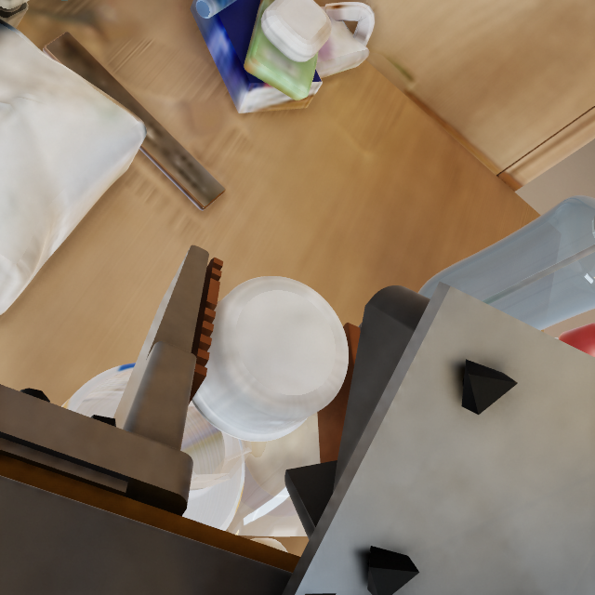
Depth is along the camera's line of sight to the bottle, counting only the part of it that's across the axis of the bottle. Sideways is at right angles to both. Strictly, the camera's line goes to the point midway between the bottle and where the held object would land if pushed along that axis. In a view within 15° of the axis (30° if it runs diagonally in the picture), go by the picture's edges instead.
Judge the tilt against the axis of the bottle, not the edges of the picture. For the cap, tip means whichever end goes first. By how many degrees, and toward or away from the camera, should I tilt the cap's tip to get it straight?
5 degrees, toward the camera.

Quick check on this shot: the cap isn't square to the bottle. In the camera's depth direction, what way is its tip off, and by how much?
Away from the camera, 5°

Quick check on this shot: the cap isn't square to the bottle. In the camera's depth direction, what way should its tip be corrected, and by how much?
Toward the camera, 5°

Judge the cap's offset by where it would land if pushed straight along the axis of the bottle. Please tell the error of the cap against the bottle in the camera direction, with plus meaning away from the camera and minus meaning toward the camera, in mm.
-4 mm

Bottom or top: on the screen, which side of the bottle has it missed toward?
top

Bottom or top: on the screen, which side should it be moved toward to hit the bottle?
bottom

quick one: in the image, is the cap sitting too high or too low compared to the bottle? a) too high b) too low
a
